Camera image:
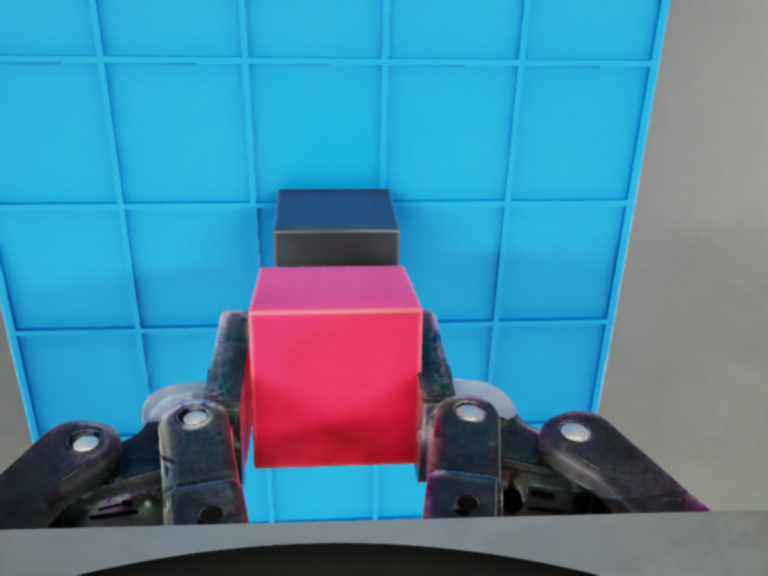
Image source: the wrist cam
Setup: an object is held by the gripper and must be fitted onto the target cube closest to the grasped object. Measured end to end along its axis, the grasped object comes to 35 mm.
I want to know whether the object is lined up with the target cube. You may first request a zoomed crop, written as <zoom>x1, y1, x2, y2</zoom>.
<zoom>140, 180, 500, 540</zoom>
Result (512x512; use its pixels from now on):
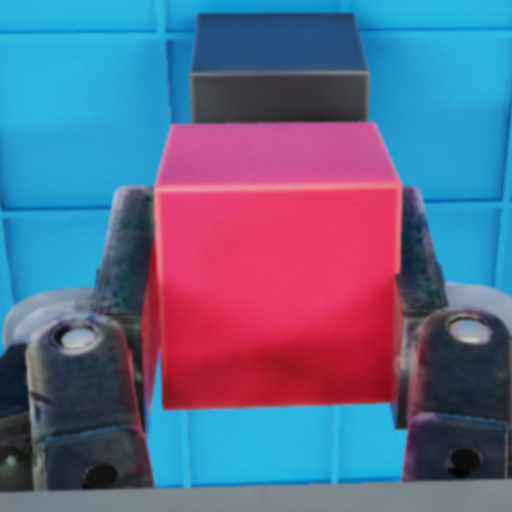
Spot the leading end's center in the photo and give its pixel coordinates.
[274, 218]
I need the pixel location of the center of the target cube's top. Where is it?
[280, 152]
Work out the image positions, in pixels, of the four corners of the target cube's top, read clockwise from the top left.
[187, 71], [371, 70], [365, 227], [194, 230]
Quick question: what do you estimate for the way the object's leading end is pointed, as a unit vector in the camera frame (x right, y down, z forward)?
[-0.09, -0.28, 0.96]
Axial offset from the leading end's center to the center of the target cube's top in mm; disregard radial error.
29.6 mm
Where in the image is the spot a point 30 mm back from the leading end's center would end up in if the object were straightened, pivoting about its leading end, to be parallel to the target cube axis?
[278, 318]
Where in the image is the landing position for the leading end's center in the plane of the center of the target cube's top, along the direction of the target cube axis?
[271, 144]
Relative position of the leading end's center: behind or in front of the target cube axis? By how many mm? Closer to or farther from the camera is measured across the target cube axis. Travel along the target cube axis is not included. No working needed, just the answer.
in front, 1.9 mm
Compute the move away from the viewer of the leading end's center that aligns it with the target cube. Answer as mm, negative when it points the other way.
1.9
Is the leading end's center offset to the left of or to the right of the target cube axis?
left
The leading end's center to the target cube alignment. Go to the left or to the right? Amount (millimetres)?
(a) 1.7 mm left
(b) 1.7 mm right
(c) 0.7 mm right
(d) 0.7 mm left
b
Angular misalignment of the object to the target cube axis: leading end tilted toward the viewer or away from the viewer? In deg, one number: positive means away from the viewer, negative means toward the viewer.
10
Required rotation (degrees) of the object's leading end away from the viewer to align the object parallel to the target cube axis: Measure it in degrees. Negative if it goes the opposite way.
-10
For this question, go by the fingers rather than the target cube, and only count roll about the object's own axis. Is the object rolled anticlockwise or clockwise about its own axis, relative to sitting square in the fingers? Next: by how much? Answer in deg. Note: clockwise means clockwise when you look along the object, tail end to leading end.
0 degrees
